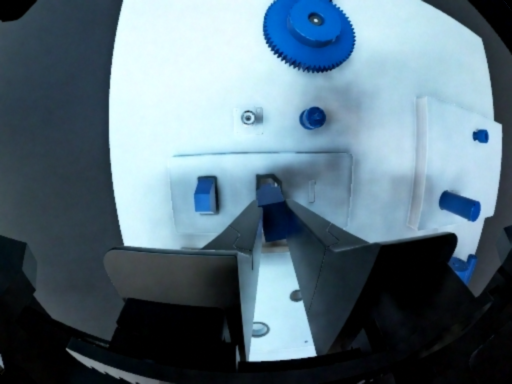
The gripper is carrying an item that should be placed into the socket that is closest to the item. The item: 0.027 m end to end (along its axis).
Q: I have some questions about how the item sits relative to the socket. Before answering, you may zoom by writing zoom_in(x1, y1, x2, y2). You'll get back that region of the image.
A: zoom_in(230, 150, 330, 250)
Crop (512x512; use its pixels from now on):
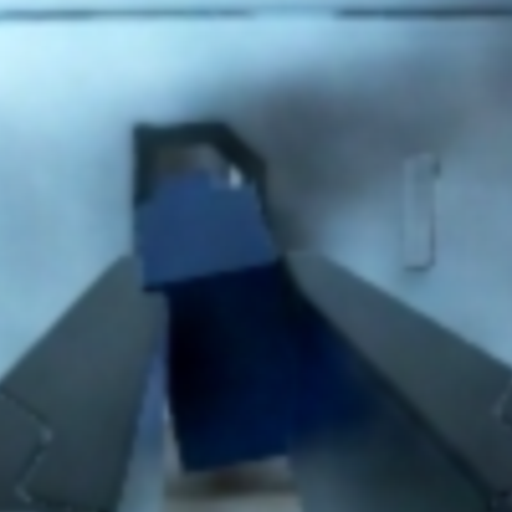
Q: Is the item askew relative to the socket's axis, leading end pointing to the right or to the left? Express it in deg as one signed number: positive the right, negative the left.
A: 0
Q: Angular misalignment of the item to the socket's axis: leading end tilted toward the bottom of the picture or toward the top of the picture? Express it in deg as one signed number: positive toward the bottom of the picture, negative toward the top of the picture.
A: -13
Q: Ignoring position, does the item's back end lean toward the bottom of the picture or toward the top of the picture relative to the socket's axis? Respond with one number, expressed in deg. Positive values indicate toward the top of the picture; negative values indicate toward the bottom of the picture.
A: -13
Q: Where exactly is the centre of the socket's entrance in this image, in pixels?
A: (199, 223)
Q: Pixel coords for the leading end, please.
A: (203, 238)
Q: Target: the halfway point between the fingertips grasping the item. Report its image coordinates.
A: (203, 303)
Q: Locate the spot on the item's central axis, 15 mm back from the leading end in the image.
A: (215, 307)
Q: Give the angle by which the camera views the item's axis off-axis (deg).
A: 28 degrees
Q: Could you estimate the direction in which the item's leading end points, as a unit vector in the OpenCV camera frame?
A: [-0.03, -0.44, 0.90]
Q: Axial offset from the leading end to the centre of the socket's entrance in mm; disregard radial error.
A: Can't tell exactly from nearly end-on: probably 5 to 19 mm. A look from the side would settle it.
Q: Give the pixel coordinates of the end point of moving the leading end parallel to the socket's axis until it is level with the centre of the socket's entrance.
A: (196, 220)
